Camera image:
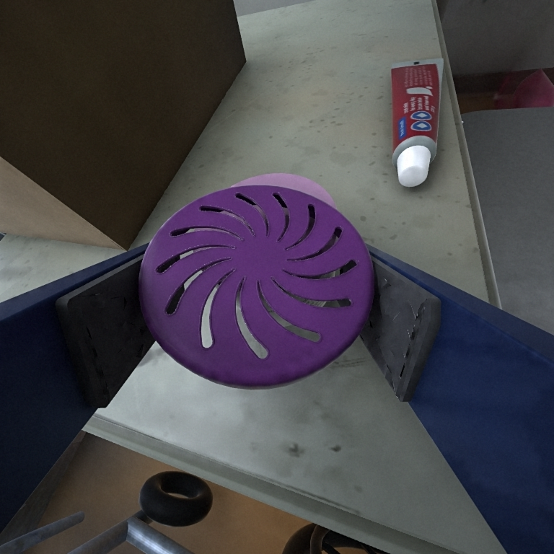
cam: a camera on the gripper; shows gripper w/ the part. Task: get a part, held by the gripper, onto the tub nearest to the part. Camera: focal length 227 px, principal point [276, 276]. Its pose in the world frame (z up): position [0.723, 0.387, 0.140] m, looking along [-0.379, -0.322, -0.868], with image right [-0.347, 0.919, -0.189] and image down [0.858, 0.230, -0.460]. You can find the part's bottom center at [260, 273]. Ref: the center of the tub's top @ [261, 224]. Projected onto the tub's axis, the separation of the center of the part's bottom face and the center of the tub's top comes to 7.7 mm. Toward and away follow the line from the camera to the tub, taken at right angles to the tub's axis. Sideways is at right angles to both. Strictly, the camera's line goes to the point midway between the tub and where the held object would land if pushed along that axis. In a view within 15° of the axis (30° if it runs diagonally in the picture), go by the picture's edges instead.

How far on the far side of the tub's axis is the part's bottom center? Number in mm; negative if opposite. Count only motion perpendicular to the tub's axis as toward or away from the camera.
-24.9

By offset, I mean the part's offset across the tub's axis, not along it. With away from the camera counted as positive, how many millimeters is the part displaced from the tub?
-24.9 mm

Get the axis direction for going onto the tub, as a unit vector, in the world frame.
[0.00, 0.00, -1.00]

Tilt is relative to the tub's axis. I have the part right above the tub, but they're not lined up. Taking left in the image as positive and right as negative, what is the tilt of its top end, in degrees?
-13°

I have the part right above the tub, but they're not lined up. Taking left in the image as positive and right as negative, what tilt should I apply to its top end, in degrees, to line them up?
13°

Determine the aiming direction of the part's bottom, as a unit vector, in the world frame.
[0.13, -0.19, -0.97]

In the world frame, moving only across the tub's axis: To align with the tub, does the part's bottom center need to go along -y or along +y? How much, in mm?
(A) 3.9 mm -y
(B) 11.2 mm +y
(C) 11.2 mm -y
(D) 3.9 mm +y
C

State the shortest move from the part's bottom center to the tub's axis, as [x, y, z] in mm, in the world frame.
[-23.2, -11.2, 0.0]
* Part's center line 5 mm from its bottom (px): [259, 263]
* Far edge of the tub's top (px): [241, 180]
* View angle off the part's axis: 32°
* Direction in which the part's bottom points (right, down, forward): [-0.04, 0.52, 0.86]
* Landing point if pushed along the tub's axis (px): [266, 284]
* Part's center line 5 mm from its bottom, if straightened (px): [255, 264]
